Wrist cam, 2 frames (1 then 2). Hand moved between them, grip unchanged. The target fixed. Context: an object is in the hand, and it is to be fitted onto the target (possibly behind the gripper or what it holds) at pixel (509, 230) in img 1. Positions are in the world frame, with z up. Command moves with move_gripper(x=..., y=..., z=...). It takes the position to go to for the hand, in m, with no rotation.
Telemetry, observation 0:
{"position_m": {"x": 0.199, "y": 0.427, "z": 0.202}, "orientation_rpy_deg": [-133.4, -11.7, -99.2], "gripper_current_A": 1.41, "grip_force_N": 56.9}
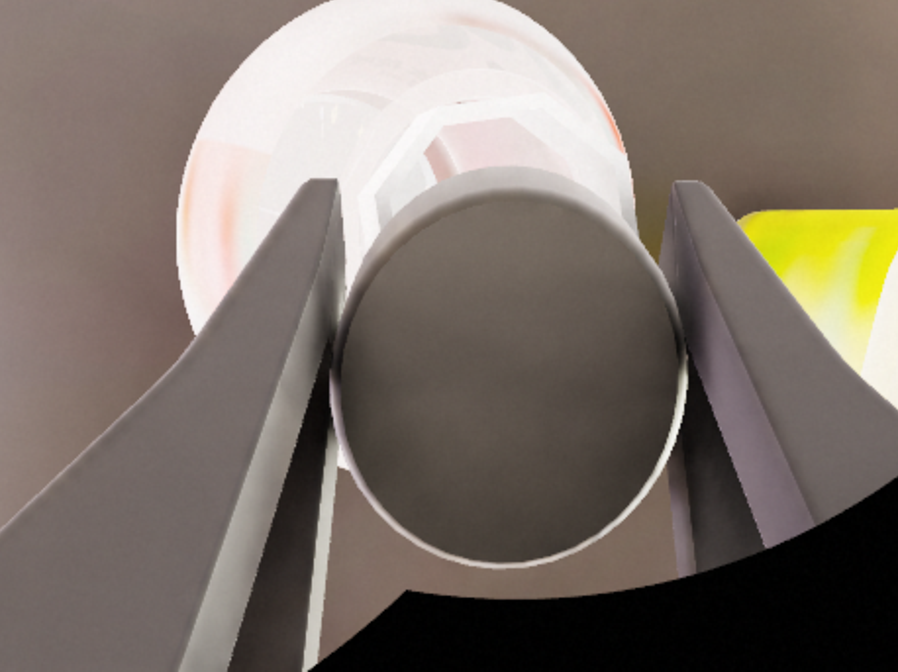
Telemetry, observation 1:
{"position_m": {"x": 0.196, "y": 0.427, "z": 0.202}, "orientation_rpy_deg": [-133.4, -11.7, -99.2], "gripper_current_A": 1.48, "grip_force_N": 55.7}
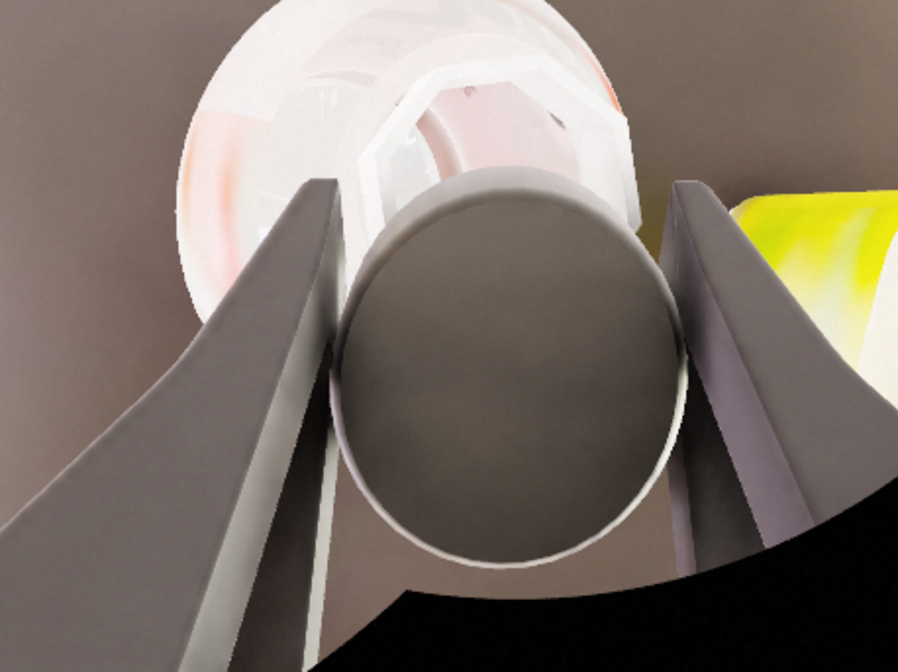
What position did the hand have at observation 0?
{"x": 0.199, "y": 0.427, "z": 0.202}

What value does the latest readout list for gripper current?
1.48 A

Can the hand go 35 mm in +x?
move_gripper(x=0.231, y=0.427, z=0.202)
